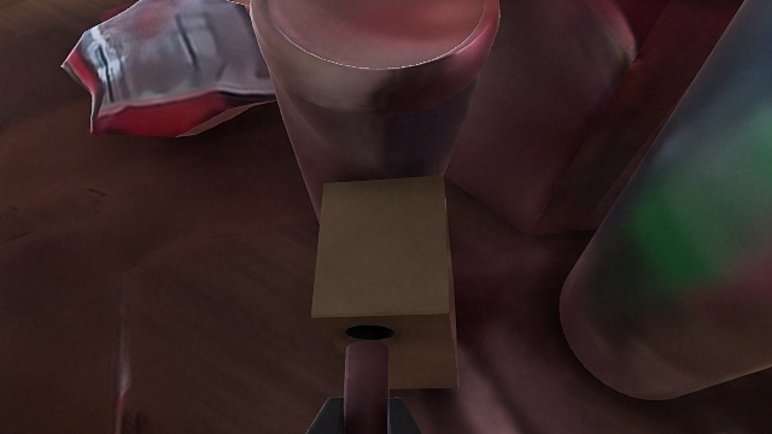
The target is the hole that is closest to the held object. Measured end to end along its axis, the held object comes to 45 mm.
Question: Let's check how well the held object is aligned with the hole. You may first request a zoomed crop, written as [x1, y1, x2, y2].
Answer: [280, 264, 450, 434]
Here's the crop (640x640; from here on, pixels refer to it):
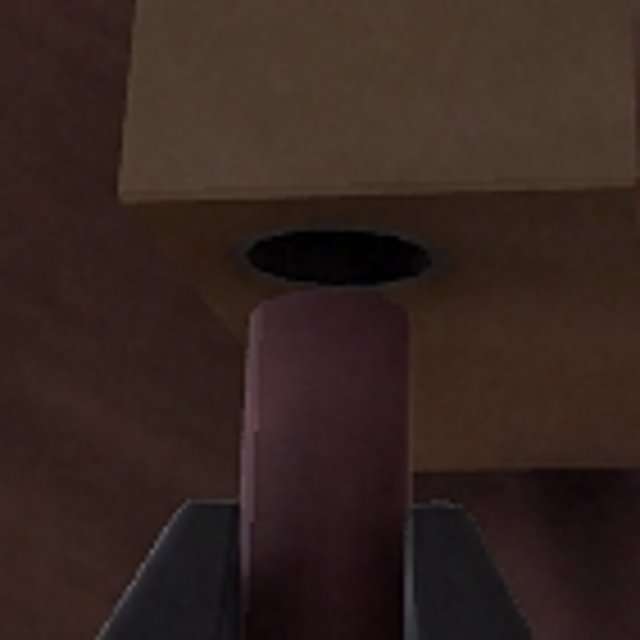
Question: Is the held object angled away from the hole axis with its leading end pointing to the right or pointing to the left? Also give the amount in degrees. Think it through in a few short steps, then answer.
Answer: Leading end at (330, 319)
10 mm back along its center line: (326, 484)
If it were straight, that would be at (324, 488)
The difference has a component of 1.4 px to the right
At about 17.02 px/mm, that's 1.4 / 17.02 = 0.1 mm
Its back end leans asin(0.1 / 10) = 1° that way, so its leading end points to the left
Answer: Left, 1°
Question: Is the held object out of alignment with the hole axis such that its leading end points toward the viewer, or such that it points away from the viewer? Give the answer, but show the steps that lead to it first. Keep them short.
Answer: Leading end at (330, 319)
10 mm back along its center line: (326, 484)
If it were straight, that would be at (324, 488)
The difference has a component of 3.4 px toward the viewer
At about 3.3 px/mm, that's 3.4 / 3.3 = 1.0 mm
Its back end leans asin(1.0 / 10) = 6° that way, so its leading end points away from the viewer
Answer: Away
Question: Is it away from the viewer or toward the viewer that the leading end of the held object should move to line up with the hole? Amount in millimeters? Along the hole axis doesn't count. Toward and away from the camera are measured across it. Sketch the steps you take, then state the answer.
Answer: Leading end at (330, 319), hole at (339, 258)
Gap along the axis ≈ 3.3 mm
Pushed straight in, it lands at (332, 266)
Its miss has a component of 7.6 px away from the viewer
Scale that way ≈ 4.75 px/mm
Offset = 7.6 / 4.75 = 1.6 mm
Answer: Toward, 1.6 mm
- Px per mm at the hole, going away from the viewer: 4.8
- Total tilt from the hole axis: 6°
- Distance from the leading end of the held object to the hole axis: 1.6 mm
